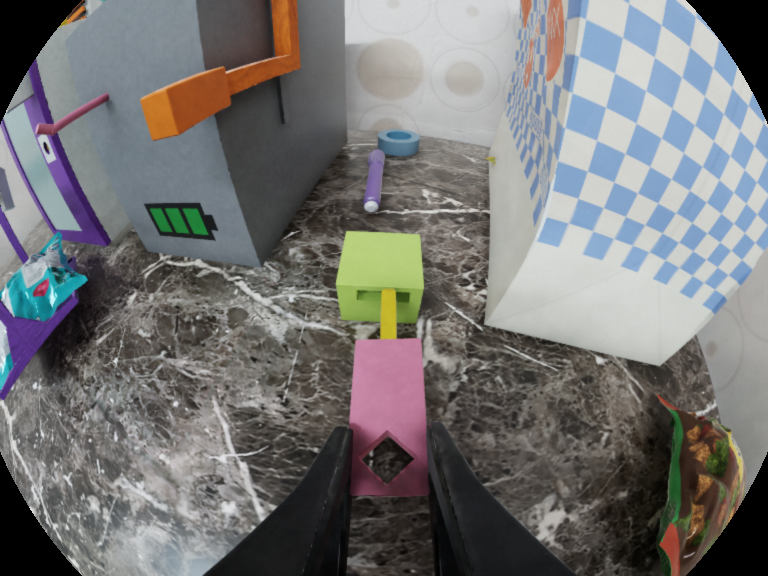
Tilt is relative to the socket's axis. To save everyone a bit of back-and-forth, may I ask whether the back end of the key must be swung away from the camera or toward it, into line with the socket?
Away

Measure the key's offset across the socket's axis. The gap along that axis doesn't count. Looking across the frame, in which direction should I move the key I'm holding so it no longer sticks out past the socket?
To the left.

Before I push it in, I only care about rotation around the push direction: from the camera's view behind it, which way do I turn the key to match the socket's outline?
Clockwise

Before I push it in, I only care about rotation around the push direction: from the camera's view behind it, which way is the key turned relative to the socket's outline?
Counterclockwise

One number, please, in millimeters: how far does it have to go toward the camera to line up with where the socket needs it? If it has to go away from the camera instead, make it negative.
-8.8 mm
